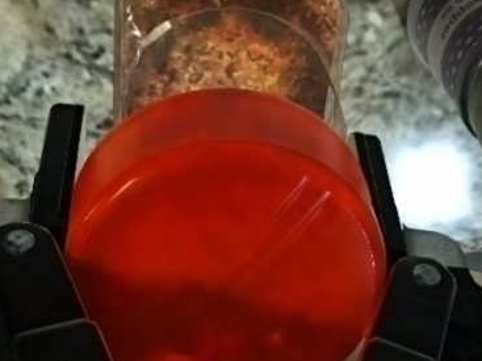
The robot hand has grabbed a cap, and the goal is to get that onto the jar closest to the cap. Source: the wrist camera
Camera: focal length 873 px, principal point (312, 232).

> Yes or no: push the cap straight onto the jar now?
No. Shift the cap 4 mm to the right. Then push it straight on.
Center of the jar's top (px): (235, 151)
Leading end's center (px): (222, 225)
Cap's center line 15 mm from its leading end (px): (226, 269)
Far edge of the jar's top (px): (244, 249)
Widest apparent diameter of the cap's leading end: 300 px
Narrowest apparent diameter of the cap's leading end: 254 px
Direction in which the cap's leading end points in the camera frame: [-0.13, -0.53, 0.84]
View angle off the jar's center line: 26 degrees
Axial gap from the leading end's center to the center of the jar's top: 32 mm
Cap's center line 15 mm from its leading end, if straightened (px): (226, 268)
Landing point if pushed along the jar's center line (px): (217, 153)
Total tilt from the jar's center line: 1 degree
